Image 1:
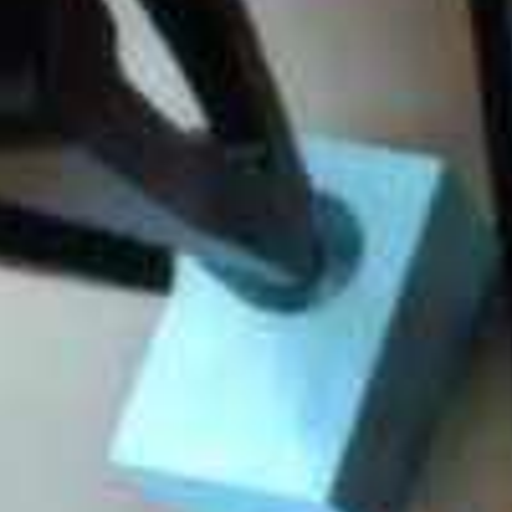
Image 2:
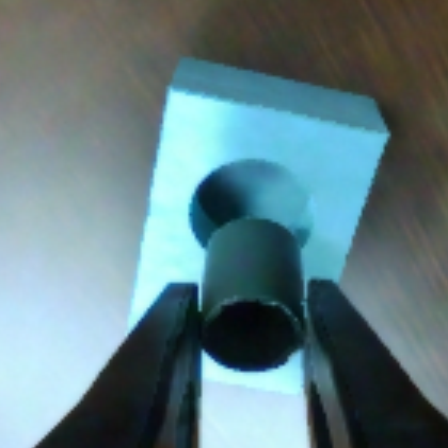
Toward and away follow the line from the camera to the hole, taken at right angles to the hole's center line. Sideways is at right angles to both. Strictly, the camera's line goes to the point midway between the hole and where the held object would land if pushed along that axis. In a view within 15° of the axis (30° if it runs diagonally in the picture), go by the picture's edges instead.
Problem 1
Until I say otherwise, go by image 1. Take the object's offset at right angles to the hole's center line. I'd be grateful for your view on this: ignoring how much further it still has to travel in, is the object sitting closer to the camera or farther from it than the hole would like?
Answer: closer

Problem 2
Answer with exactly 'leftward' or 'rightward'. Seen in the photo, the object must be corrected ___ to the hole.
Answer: rightward
